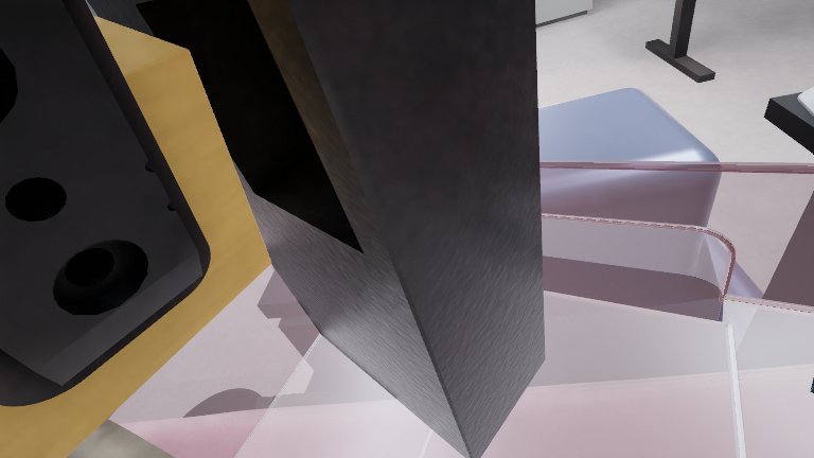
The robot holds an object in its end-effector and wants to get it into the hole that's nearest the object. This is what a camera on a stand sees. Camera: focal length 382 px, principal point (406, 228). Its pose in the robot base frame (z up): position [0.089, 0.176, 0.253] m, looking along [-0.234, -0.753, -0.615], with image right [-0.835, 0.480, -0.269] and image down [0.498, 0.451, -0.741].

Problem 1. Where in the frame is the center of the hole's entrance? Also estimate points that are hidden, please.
(249, 129)
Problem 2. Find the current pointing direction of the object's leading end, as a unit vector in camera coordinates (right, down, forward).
[0.51, -0.63, 0.59]
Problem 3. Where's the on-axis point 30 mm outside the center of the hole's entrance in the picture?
(38, 252)
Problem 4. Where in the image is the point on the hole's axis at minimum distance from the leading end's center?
(185, 167)
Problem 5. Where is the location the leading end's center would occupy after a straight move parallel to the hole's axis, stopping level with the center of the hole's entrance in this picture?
(221, 106)
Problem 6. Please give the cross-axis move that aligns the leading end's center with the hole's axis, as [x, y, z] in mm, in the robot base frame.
[-2.0, 6.4, -3.2]
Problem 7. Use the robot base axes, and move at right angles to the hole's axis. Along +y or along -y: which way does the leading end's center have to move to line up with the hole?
+y
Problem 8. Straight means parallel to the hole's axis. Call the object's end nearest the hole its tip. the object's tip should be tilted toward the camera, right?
yes
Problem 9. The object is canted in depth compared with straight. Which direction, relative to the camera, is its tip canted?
Away from the camera
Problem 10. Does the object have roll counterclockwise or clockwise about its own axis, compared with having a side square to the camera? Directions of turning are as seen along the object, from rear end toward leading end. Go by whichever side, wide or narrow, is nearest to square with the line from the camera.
Clockwise
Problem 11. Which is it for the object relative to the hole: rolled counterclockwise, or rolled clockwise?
Clockwise
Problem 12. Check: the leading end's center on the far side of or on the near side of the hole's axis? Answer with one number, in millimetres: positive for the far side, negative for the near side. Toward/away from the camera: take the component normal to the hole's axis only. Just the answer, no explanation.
5.7
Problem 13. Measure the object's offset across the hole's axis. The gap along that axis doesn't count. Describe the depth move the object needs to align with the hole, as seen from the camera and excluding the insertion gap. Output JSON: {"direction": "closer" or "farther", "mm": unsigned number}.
{"direction": "closer", "mm": 5.7}
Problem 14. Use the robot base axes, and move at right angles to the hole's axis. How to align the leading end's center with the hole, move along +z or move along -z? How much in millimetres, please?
-z, 3.2 mm
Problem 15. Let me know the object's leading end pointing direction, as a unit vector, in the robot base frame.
[-0.88, -0.48, -0.03]
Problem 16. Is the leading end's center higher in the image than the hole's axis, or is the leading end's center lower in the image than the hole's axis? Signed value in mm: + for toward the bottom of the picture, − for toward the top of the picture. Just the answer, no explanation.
-4.8
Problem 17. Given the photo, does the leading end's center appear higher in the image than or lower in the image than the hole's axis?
Higher
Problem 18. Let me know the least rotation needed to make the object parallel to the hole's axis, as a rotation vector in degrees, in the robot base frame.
[-1, 2, -12]
